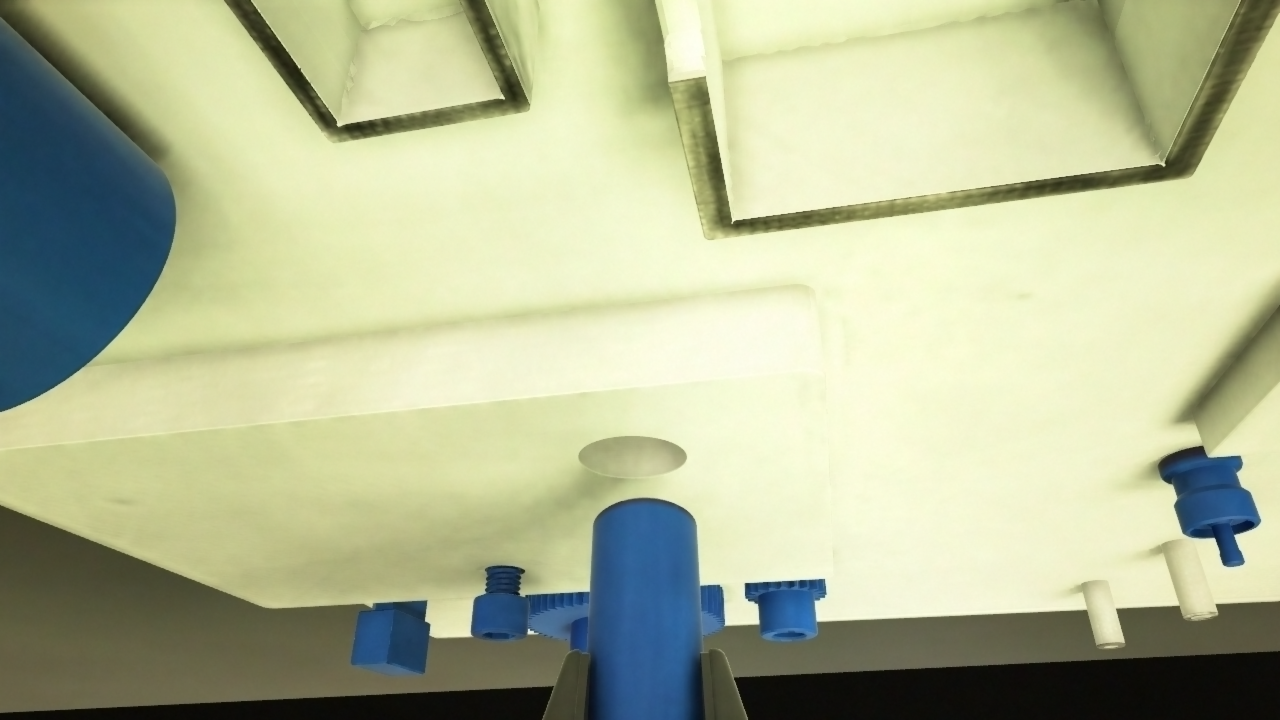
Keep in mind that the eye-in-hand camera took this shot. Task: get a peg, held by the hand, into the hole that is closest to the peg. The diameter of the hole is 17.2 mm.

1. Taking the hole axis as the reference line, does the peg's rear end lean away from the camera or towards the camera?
Towards
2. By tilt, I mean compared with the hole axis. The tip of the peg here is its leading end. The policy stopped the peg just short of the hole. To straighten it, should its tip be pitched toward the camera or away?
Its tip should be pitched toward the camera.
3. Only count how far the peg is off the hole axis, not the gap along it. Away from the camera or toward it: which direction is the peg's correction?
Away from the camera.
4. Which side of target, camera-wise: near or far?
Near.
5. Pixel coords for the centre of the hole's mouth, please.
(632, 459)
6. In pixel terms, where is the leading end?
(644, 526)
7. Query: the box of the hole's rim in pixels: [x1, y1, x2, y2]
[578, 437, 686, 478]
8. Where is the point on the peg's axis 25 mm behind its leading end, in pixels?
(645, 689)
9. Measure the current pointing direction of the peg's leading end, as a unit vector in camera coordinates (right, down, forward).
[0.00, -0.71, 0.71]
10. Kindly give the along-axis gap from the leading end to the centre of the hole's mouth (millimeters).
12.1 mm
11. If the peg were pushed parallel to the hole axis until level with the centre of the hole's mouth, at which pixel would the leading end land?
(644, 451)
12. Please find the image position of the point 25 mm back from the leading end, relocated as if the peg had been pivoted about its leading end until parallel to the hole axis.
(645, 703)
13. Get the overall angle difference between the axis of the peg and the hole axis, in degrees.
16°
